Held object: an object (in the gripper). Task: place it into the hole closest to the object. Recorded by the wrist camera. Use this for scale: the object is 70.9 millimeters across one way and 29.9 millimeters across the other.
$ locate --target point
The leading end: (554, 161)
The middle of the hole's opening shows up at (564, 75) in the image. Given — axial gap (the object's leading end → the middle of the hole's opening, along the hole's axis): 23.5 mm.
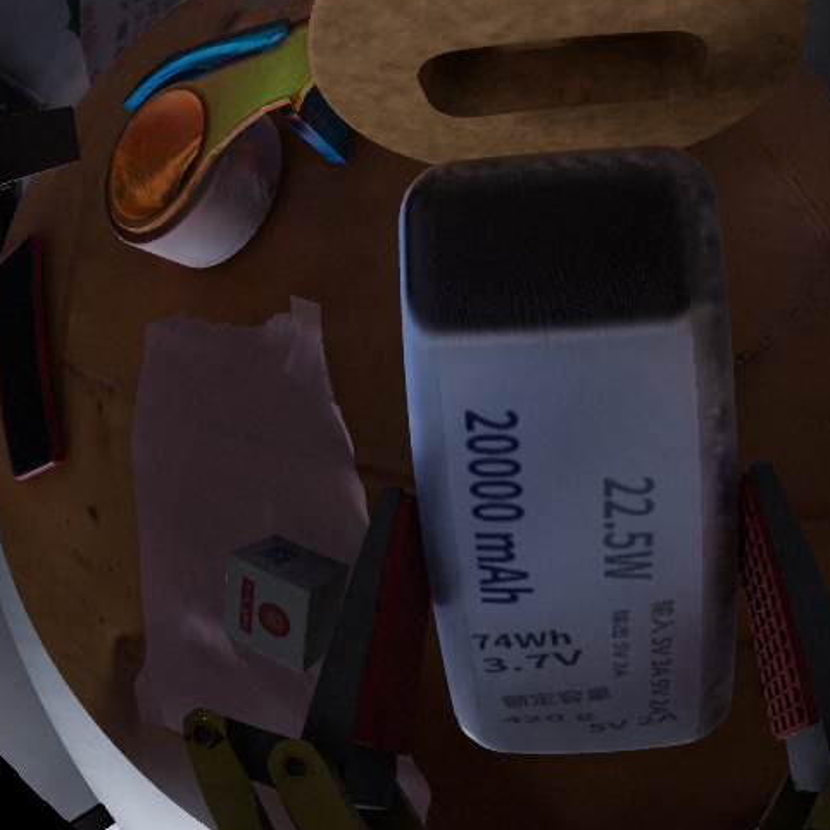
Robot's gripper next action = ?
Tilt the object's tail end 6.9 degrees towards the camera, pivoting on its leading end. Move the object 4.4 mm right and 0.5 mm towards the camera. Then slide it straight in.
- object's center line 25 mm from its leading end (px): (561, 268)
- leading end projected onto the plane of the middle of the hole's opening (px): (547, 78)
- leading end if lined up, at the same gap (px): (573, 158)
